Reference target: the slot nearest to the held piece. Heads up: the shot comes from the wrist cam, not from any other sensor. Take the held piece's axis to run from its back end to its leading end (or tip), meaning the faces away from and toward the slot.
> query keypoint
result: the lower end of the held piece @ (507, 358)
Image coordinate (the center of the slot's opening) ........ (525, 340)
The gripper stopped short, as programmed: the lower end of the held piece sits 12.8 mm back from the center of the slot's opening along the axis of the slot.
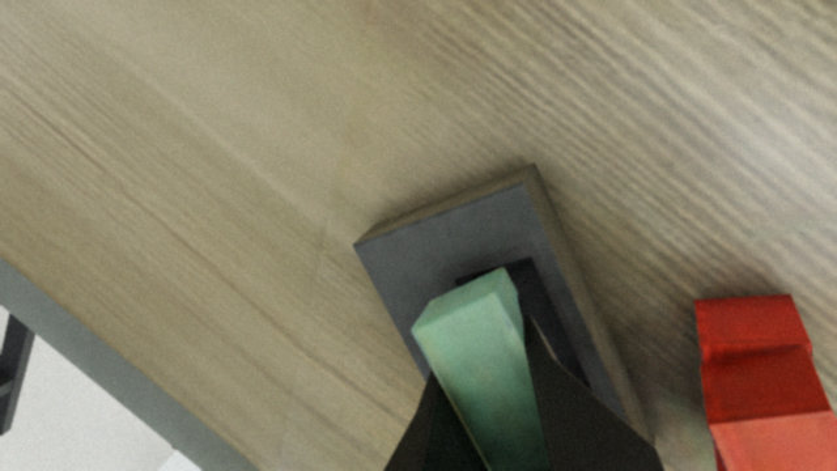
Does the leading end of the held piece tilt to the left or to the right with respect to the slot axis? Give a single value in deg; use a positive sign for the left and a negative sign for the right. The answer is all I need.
2.6

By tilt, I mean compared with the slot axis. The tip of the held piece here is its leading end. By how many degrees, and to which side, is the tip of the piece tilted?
2.6° to the left

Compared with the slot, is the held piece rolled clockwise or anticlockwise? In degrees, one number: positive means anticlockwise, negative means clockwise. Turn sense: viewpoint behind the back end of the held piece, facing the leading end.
5.8

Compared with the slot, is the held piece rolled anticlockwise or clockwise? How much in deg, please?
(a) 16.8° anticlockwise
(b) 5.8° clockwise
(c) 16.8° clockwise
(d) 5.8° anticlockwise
d

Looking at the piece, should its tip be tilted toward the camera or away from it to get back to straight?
toward

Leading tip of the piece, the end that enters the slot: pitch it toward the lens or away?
Toward the lens

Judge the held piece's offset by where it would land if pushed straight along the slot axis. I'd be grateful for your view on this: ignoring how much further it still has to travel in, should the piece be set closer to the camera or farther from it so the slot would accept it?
closer

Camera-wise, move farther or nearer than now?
Nearer
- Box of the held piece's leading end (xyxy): [429, 265, 586, 446]
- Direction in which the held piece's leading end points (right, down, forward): [0.25, -0.20, 0.95]
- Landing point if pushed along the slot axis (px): (514, 338)
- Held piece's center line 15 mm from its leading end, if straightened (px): (497, 385)
